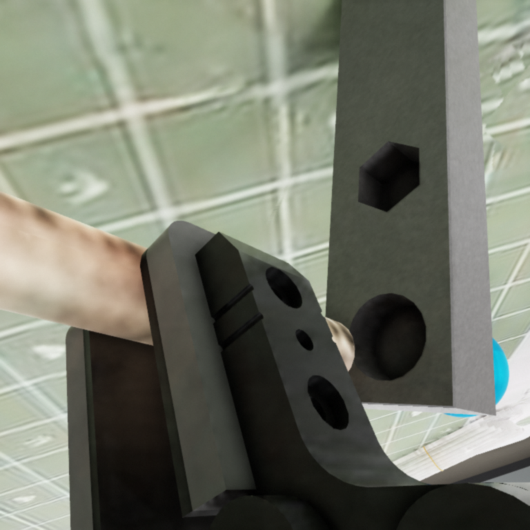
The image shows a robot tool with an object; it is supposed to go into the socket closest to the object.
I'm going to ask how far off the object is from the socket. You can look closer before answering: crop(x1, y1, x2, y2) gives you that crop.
crop(200, 240, 460, 500)
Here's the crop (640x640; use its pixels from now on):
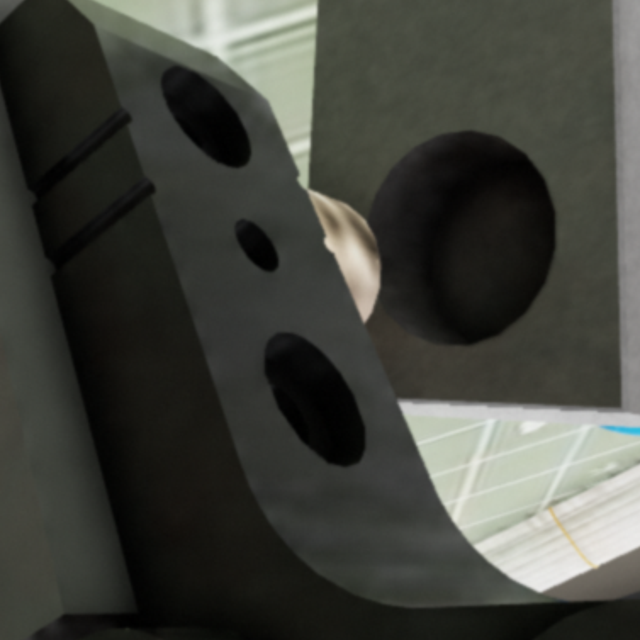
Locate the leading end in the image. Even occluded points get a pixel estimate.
[318, 278]
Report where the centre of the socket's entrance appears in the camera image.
[454, 235]
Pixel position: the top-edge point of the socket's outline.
[482, 131]
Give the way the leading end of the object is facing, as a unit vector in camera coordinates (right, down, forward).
[0.68, 0.30, 0.67]
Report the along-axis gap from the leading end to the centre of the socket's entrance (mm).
6 mm
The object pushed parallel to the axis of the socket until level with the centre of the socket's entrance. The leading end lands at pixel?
[359, 289]
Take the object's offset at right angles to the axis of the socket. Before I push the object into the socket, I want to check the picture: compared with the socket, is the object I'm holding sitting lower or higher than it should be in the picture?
lower
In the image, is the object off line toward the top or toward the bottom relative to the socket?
Toward the bottom
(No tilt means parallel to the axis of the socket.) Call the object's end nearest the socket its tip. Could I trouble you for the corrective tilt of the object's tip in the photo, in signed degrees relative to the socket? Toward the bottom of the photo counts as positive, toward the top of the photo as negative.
-2°
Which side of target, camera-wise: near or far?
Far.
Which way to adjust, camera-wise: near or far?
Near.
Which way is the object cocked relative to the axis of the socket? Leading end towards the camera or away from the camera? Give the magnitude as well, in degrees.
0°
